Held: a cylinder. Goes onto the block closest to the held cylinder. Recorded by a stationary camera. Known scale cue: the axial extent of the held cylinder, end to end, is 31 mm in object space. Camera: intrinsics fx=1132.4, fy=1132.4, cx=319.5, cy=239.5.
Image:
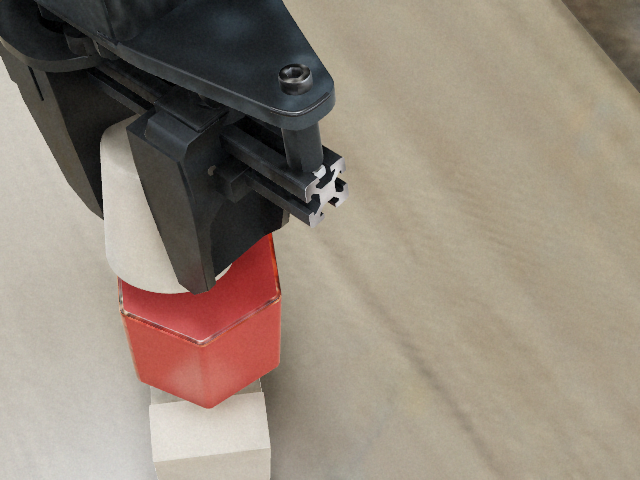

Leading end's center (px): (170, 252)
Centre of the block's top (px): (197, 263)
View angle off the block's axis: 28 degrees
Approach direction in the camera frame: [-0.04, 0.49, 0.87]
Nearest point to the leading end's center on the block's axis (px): (195, 249)
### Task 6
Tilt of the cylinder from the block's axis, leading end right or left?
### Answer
Left
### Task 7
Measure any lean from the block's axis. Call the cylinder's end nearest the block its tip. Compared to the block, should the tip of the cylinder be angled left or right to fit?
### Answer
Right.
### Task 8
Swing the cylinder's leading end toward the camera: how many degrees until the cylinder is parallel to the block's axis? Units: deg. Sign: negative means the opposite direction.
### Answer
-21
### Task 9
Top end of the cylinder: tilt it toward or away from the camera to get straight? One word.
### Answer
toward
